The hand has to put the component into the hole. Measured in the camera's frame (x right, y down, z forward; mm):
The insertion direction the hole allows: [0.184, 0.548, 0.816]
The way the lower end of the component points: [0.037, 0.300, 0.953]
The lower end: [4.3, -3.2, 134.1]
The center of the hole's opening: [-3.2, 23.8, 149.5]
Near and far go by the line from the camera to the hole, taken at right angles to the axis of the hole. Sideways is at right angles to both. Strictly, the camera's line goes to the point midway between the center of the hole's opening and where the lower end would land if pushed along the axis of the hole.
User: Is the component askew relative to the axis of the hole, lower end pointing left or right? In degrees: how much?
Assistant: 3 degrees left
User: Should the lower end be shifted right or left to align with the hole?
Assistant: left
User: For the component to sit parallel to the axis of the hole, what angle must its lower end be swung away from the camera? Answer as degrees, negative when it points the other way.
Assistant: -18
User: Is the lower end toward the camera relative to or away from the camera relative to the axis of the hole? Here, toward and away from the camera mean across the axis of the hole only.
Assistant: away
